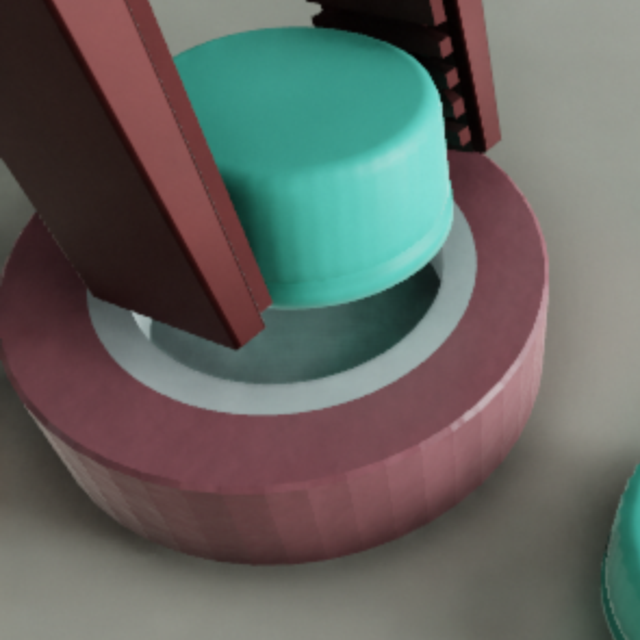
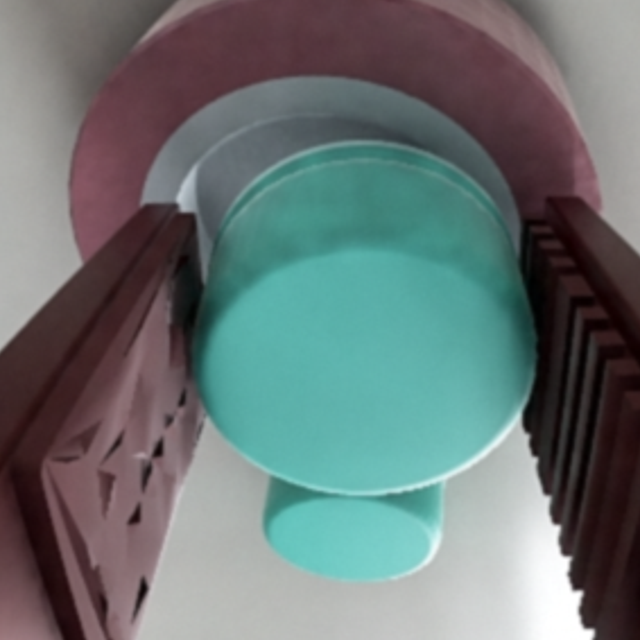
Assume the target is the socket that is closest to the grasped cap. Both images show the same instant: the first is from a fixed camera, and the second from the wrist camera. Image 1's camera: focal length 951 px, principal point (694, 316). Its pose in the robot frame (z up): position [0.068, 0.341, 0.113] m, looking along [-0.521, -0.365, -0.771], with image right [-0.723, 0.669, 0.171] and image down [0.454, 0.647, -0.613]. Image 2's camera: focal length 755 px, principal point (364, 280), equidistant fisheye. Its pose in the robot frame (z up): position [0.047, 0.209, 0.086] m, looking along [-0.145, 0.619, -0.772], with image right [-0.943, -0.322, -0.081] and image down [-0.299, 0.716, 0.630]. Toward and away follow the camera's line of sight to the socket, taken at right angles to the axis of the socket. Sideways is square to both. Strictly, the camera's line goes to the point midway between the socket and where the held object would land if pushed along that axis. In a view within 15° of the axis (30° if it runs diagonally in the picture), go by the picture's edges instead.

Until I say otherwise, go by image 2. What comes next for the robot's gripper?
Tilt the grasped cap's tail end 4° left and 7° farther from the camera, pivoting on its leading end. Shift the grasped cap 5 mm left. Then push it straight in.
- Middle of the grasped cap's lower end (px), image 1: (313, 214)
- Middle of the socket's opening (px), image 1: (292, 261)
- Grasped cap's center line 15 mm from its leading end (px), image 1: (292, 109)
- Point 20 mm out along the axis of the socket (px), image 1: (263, 138)
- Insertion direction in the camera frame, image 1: [-0.17, 0.61, 0.77]
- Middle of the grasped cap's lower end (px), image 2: (363, 282)
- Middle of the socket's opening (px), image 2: (326, 255)
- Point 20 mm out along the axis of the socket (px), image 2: (301, 384)
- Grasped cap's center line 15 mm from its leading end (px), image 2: (364, 371)
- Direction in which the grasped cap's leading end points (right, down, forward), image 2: [-0.01, -0.55, 0.84]
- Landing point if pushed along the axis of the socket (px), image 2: (366, 257)
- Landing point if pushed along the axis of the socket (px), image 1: (318, 239)

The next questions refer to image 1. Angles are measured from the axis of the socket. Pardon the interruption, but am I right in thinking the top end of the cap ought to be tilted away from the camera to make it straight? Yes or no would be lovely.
No

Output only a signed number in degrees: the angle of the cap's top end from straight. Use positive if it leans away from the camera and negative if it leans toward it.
8
